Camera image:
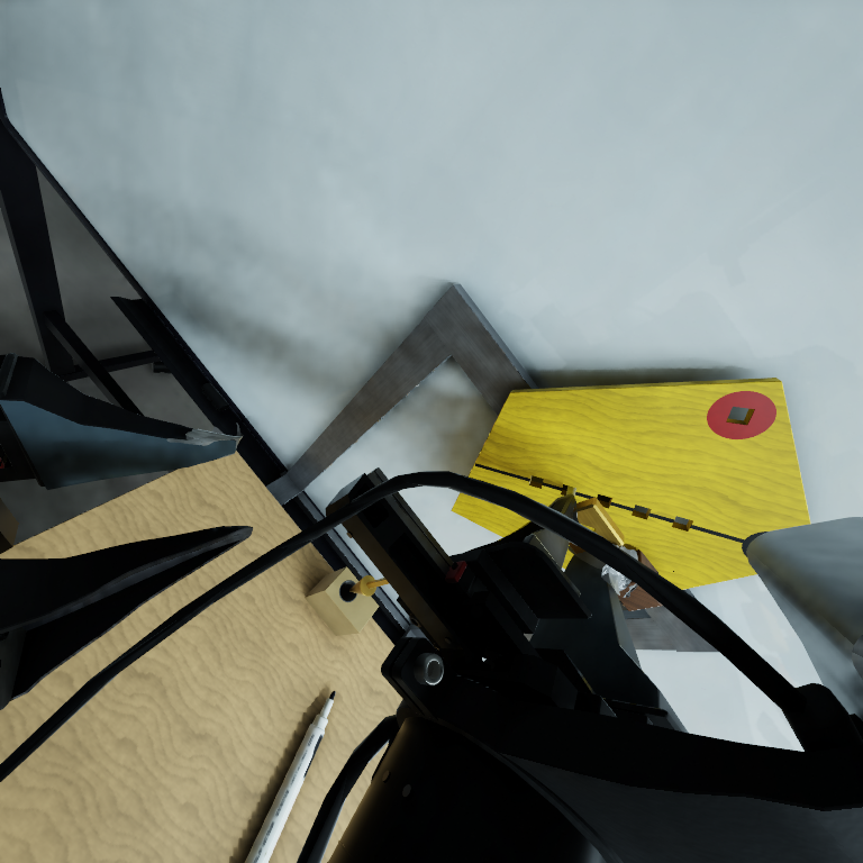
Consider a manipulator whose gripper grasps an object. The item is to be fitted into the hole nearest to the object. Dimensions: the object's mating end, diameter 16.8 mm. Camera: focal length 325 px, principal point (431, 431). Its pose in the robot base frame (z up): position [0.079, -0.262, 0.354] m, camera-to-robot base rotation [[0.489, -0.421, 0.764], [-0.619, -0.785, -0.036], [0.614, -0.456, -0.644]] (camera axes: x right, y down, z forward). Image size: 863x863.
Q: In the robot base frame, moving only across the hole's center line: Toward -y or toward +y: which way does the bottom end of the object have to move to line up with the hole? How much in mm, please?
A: -y, 1.3 mm
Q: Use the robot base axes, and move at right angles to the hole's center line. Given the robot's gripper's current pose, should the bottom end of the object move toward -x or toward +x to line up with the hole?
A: +x
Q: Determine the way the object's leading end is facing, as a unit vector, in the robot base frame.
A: [-0.01, 0.03, -1.00]
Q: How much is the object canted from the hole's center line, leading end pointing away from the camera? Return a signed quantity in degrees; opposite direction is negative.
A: -1.2
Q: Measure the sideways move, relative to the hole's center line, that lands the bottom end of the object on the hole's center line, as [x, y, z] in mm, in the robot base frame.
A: [1.9, -1.3, 0.0]
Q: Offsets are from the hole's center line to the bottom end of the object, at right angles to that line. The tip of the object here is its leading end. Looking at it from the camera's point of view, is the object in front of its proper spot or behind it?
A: front
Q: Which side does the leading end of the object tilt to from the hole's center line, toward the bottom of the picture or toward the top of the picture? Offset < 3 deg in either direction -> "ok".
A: ok
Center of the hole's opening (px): (348, 591)
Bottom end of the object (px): (350, 590)
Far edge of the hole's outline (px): (356, 588)
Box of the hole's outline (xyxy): [340, 581, 357, 601]
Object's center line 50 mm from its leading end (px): (378, 582)
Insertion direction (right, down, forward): [-0.61, 0.46, 0.64]
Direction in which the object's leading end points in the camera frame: [-0.63, 0.44, 0.64]
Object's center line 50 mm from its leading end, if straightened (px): (376, 582)
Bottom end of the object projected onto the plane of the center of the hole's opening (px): (346, 591)
